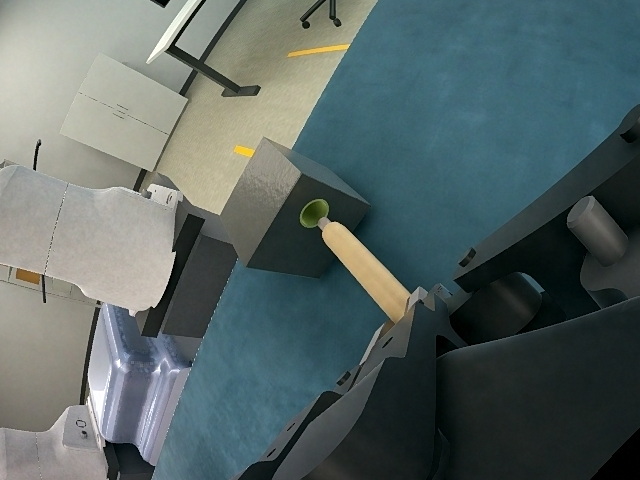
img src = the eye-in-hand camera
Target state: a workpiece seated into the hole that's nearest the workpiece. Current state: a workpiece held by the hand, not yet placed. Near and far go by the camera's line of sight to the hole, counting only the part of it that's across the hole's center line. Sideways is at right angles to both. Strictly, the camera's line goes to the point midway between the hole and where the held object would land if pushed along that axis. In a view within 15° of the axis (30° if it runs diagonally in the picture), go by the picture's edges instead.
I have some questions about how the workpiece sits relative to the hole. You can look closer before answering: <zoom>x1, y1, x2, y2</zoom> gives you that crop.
<zoom>270, 190, 380, 300</zoom>
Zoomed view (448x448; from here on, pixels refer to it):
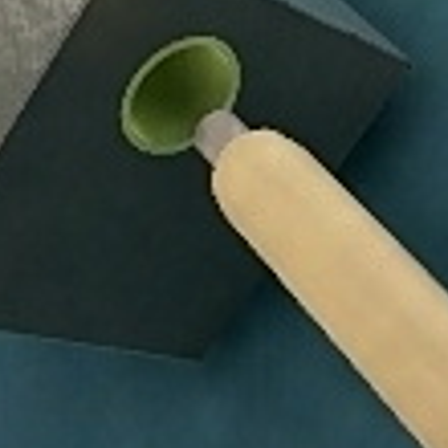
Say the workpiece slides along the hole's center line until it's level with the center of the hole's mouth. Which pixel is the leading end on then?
(174, 85)
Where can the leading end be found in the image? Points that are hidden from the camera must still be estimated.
(210, 125)
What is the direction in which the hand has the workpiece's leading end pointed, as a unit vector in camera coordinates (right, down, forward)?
[-0.53, -0.61, 0.59]
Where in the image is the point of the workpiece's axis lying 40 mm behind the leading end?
(409, 341)
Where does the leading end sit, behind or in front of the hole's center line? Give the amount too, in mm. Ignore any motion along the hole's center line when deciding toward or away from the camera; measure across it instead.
in front, 2 mm
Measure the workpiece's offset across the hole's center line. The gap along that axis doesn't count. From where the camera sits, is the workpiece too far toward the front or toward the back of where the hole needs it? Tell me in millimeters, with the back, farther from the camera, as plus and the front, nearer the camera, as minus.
-2 mm
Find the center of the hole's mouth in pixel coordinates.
(182, 96)
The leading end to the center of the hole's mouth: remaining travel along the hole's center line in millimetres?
9 mm
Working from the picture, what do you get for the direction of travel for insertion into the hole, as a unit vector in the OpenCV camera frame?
[-0.49, -0.59, 0.64]
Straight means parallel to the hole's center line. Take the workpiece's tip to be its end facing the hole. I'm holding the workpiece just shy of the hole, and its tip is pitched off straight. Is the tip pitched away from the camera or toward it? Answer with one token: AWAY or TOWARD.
TOWARD
